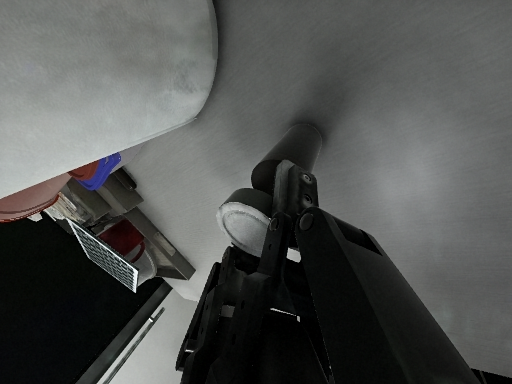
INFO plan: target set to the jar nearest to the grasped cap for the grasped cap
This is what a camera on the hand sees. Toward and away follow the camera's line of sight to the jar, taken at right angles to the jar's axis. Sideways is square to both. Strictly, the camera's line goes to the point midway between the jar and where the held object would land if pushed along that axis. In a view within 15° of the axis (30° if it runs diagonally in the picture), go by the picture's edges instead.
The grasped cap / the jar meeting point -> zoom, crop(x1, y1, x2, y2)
crop(190, 100, 350, 260)
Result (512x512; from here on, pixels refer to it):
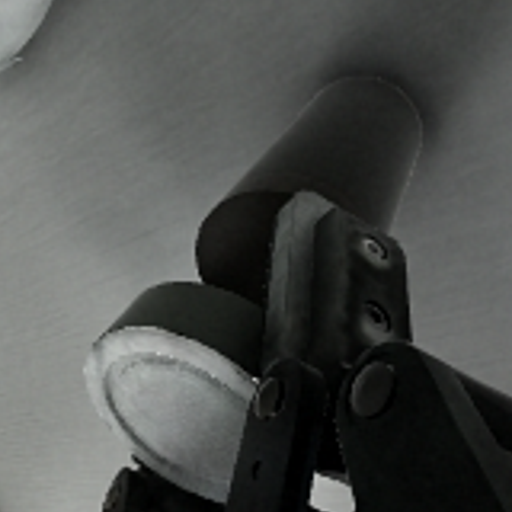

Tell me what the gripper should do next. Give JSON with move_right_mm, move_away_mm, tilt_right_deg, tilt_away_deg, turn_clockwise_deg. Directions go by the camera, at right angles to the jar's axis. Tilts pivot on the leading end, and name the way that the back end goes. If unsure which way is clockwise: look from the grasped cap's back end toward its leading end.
{"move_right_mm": -0.4, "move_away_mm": -0.5, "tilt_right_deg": 1, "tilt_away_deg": -4, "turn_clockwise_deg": 0}

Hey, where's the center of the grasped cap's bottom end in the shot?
x=219, y=373

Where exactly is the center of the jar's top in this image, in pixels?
x=277, y=273

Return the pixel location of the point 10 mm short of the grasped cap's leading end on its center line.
x=193, y=413

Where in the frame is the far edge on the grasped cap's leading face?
x=189, y=423

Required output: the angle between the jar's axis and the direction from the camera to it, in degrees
38

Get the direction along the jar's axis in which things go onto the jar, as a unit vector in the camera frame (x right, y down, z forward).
[0.40, -0.55, 0.73]

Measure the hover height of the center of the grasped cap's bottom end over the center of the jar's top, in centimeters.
3.3

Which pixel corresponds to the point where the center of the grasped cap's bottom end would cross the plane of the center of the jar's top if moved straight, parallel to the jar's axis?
x=277, y=275

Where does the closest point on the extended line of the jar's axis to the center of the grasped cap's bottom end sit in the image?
x=218, y=370

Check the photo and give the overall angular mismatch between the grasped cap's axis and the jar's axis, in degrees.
4
